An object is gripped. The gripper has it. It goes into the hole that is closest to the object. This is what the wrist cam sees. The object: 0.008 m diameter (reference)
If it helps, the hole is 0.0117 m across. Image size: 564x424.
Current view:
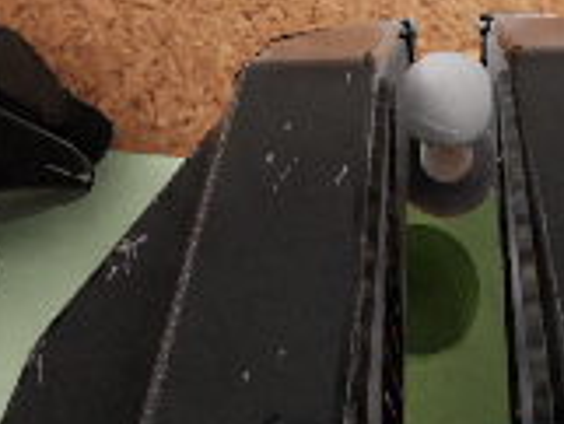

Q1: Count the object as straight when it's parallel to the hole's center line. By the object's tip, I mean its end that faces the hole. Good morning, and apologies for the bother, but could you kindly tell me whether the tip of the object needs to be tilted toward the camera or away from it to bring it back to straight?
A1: Toward
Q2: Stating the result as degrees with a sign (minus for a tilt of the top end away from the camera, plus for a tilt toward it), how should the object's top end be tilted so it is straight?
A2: -3°
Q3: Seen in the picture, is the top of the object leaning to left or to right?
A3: left
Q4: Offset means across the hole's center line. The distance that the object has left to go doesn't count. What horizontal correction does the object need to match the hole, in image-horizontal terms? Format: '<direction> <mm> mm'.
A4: left 1 mm
